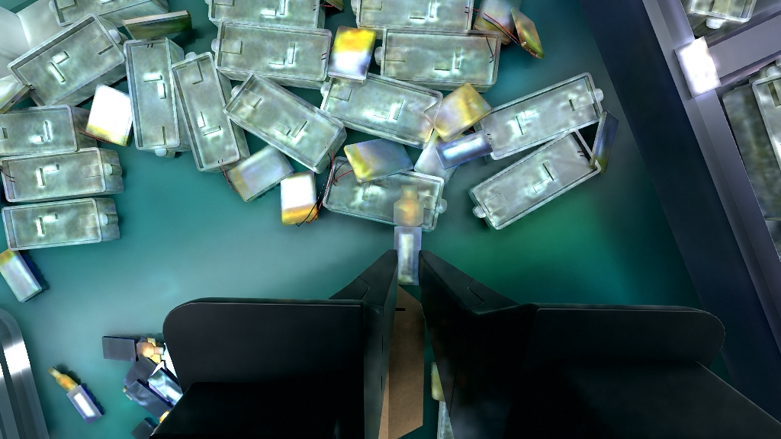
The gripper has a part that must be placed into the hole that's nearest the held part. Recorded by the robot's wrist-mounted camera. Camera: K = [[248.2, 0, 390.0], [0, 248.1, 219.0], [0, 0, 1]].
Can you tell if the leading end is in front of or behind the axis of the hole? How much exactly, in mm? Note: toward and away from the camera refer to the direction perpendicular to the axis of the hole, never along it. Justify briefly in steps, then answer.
Leading end at [406, 284], hole at [390, 309]
Gap along the axis ≈ 9.0 mm
Pushed straight in, it lands at [406, 304]
Its miss has a component of 5.1 px away from the viewer
Scale that way ≈ 0.96 px/mm
Offset = 5.1 / 0.96 = 5.3 mm
Final answer: 5.3 mm behind
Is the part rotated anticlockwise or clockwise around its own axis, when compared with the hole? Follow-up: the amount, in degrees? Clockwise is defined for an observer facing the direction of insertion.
6° clockwise
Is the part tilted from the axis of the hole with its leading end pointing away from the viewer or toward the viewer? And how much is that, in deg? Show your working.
If it were straight, the part would be seen about 72° from end-on
It's seen about 74° from end-on
Its rear end leans 74 - 72 = 2° away from the viewer, so its leading end points toward the viewer
Final answer: 2° toward
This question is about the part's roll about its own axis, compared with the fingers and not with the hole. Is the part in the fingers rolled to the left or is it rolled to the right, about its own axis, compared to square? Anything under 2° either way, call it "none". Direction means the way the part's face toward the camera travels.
left
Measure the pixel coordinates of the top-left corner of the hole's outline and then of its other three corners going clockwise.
[375, 307], [405, 308], [405, 310], [374, 310]
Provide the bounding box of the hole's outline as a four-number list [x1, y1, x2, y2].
[374, 307, 405, 310]
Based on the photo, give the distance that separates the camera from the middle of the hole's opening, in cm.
11.2 cm
